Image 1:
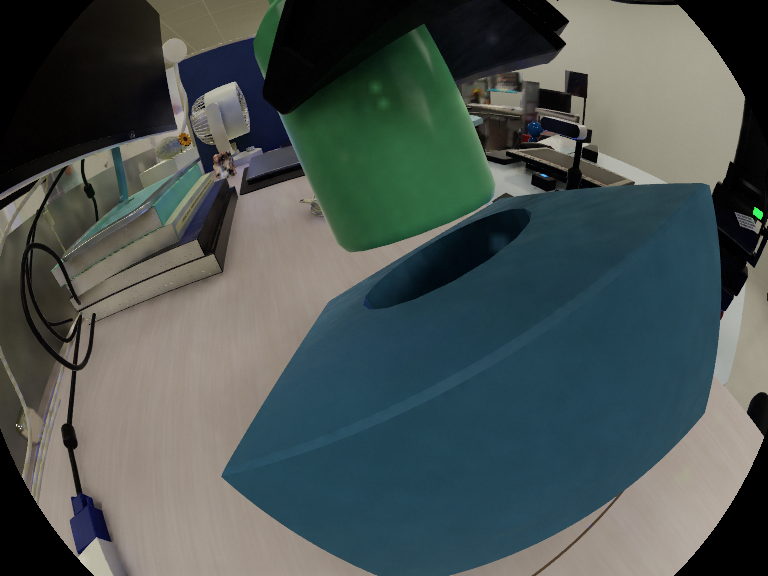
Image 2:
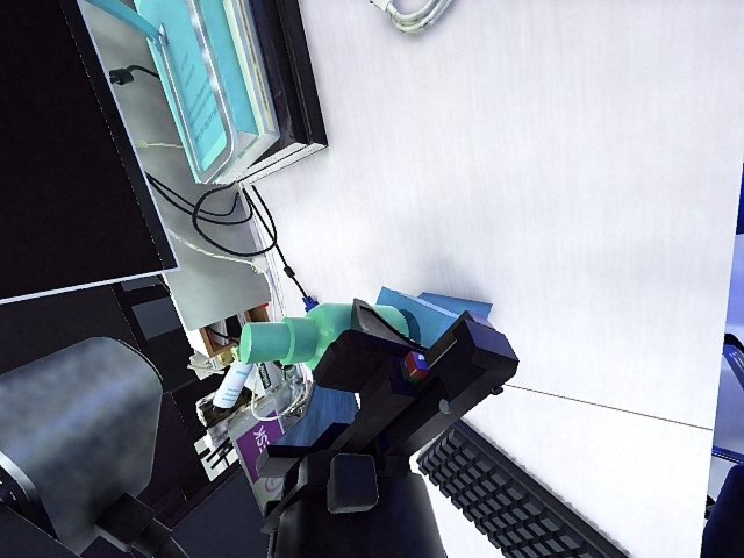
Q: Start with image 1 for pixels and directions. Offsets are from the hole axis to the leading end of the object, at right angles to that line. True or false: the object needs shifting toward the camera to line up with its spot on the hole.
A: True
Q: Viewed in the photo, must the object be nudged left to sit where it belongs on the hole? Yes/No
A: No
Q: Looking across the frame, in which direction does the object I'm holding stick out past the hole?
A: To the left.
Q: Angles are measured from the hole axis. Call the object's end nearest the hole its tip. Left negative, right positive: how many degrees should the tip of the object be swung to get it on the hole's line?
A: 10°
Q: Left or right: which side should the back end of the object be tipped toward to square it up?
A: Left
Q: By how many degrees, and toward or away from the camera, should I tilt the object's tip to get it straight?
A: 6 degrees, toward the camera.
